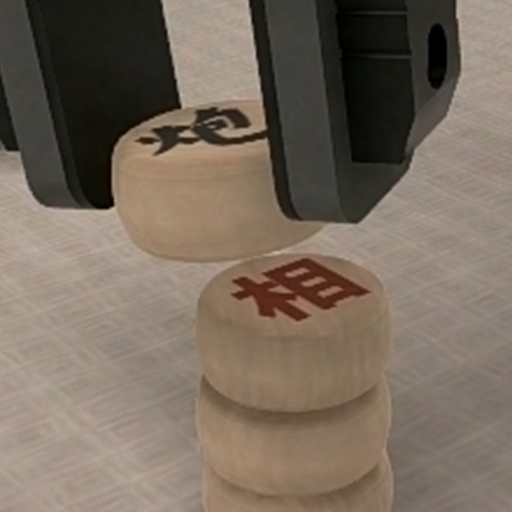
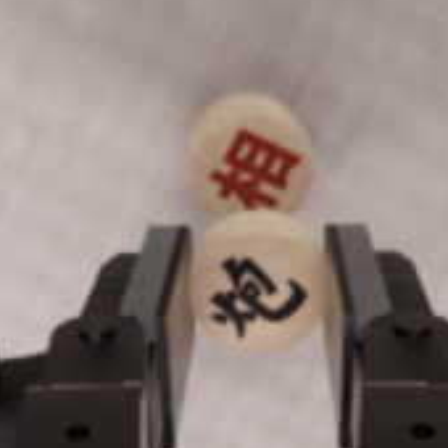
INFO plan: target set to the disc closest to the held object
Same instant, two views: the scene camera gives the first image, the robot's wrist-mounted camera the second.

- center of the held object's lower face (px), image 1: x=235, y=222
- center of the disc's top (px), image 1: x=292, y=289
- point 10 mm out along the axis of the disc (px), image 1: x=289, y=214
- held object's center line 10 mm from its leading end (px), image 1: x=221, y=135
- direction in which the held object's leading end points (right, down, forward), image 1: [0.11, 0.92, 0.39]
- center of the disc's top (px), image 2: x=252, y=174
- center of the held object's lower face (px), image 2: x=259, y=269
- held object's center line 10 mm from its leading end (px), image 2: x=259, y=293
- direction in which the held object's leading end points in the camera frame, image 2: [0.02, -0.30, 0.95]
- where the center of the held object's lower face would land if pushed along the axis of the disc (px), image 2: x=252, y=240
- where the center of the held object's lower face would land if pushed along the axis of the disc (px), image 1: x=242, y=338
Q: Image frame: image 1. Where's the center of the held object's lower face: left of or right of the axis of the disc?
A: left
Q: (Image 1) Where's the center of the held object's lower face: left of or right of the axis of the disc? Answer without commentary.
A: left
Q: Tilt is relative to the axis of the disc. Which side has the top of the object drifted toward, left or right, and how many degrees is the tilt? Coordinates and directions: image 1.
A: Left, 5.4°
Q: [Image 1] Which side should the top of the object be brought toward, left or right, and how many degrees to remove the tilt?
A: Right, 5.4°
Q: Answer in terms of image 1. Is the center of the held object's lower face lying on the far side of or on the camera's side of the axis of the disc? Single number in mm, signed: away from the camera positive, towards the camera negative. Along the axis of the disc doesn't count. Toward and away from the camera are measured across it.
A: -11.6
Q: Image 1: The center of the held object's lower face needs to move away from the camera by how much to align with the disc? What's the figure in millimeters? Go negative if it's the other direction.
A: 11.6
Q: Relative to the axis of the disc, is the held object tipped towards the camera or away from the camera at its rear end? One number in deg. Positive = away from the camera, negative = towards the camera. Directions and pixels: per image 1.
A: 2.0
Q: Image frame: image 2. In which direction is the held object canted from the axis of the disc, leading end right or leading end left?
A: right
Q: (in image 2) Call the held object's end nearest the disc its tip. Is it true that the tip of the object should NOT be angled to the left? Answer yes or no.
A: no
